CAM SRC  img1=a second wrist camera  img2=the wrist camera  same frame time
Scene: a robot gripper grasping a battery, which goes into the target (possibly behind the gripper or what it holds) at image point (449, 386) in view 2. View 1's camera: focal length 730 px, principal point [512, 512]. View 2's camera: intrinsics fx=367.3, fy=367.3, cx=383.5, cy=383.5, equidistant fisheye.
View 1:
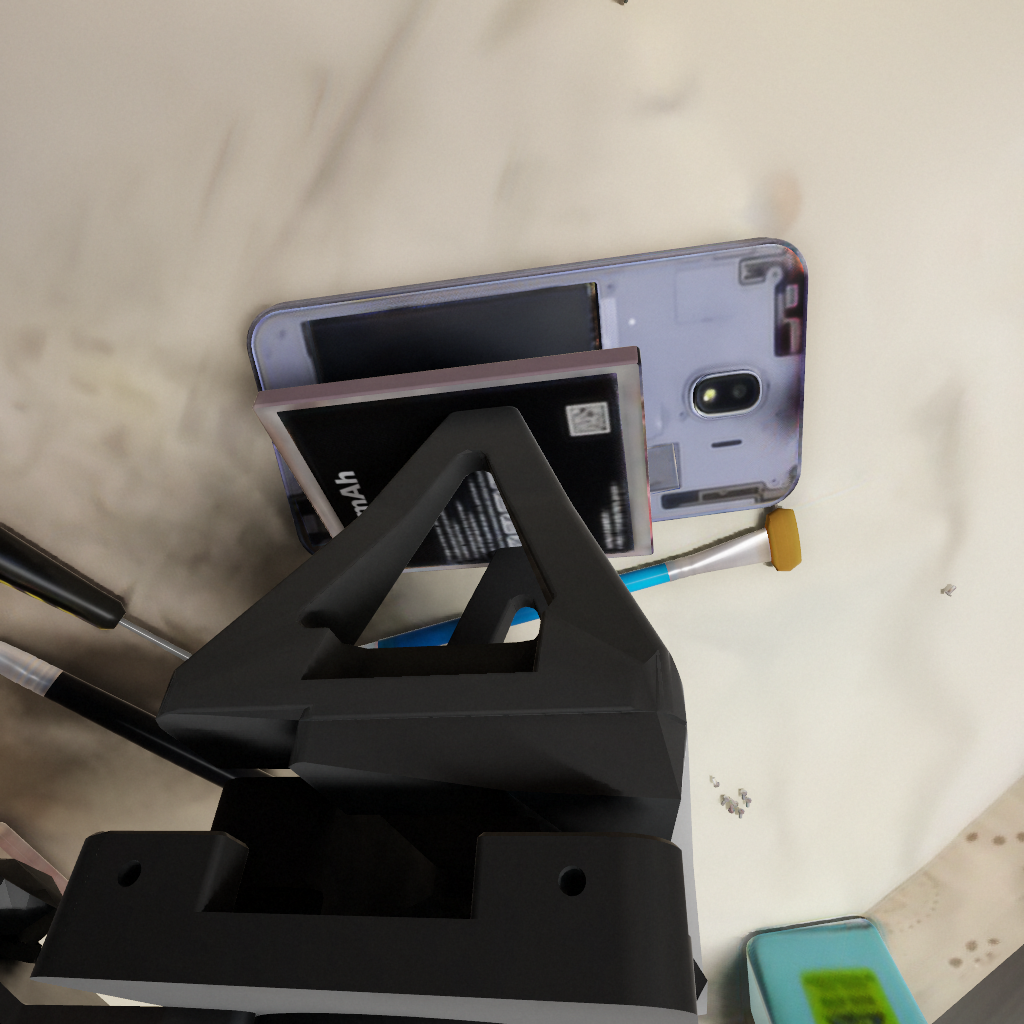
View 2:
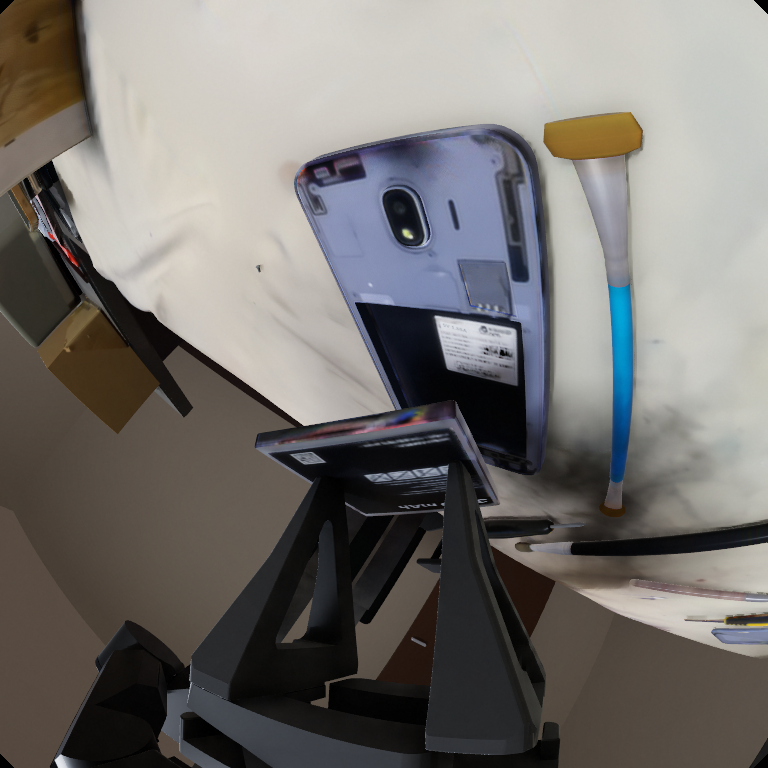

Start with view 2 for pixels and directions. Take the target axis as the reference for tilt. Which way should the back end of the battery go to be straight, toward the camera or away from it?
Away from the camera, by 6°.
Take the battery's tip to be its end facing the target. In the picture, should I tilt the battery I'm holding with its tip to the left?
No
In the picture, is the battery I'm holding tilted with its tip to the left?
Yes
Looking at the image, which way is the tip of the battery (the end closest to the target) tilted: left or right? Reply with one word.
left
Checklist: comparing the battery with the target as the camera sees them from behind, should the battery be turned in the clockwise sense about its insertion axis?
Yes
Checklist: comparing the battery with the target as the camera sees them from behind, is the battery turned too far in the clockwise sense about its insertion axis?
No
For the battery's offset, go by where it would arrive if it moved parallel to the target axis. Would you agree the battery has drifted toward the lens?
Yes
